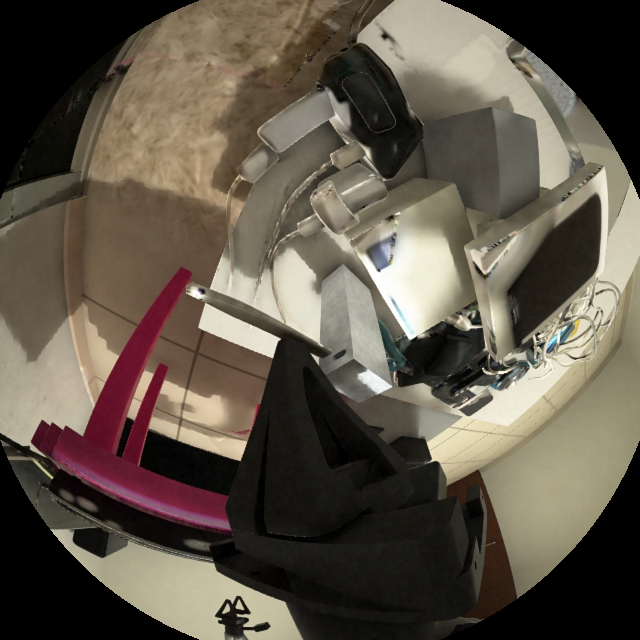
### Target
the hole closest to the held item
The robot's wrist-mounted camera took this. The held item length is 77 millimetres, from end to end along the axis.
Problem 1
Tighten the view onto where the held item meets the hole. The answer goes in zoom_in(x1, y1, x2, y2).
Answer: zoom_in(270, 300, 370, 400)
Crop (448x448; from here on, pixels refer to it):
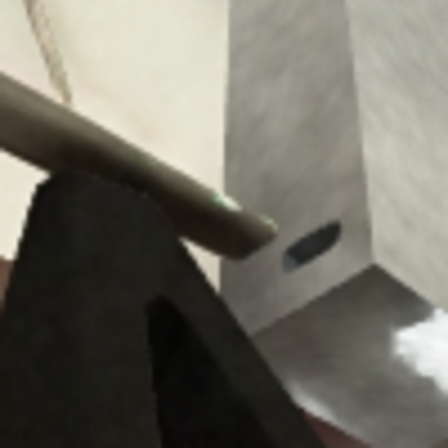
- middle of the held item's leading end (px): (259, 246)
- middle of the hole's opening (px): (311, 246)
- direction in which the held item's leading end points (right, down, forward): [0.74, 0.42, 0.52]
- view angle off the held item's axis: 53°
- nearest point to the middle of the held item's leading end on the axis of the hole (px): (298, 237)
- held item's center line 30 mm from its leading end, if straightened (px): (60, 107)
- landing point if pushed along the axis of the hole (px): (272, 254)
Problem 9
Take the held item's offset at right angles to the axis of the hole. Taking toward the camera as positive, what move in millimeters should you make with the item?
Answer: 5.6 mm
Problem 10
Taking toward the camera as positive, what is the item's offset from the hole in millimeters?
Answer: -5.6 mm
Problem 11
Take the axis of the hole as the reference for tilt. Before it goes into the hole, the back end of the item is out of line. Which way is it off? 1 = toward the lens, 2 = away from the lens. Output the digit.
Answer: 1
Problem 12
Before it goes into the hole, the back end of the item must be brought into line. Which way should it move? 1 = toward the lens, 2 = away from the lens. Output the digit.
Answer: 2
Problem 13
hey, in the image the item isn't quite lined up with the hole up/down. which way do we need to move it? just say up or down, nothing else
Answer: up
